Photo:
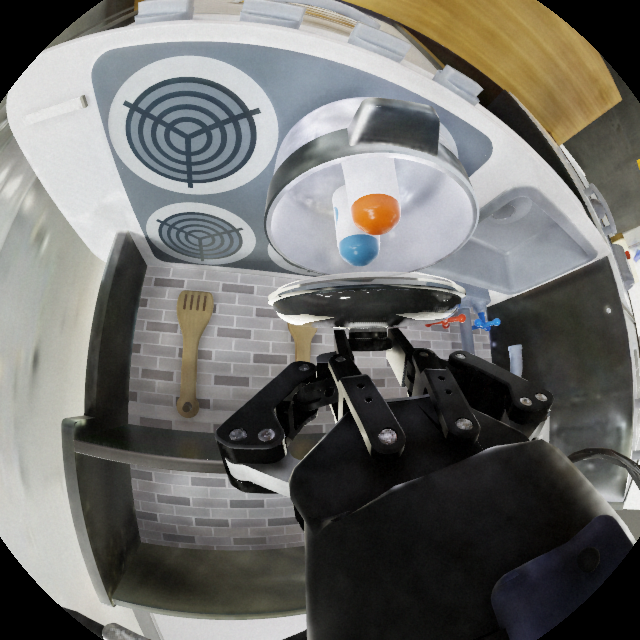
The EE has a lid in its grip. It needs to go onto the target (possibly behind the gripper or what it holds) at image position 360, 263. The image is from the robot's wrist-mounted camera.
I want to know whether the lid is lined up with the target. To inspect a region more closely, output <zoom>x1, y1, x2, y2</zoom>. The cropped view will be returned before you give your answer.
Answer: <zoom>220, 190, 480, 450</zoom>
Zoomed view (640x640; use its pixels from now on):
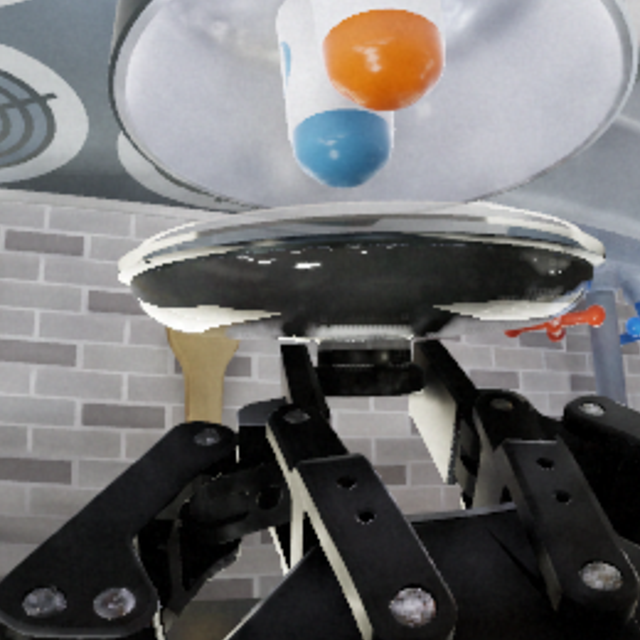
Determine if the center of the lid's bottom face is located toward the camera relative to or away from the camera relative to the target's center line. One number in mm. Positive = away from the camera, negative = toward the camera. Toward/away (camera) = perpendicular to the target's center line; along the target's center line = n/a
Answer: -2
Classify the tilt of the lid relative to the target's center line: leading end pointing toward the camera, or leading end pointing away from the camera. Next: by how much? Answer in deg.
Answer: toward, 11°
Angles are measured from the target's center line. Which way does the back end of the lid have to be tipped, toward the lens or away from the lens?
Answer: Toward the lens
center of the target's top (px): (345, 179)
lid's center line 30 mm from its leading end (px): (364, 374)
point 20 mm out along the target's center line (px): (349, 248)
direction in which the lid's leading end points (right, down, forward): [-0.01, -1.00, 0.08]
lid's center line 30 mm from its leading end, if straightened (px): (367, 372)
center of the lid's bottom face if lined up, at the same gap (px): (350, 259)
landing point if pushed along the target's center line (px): (355, 175)
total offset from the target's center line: 3 mm
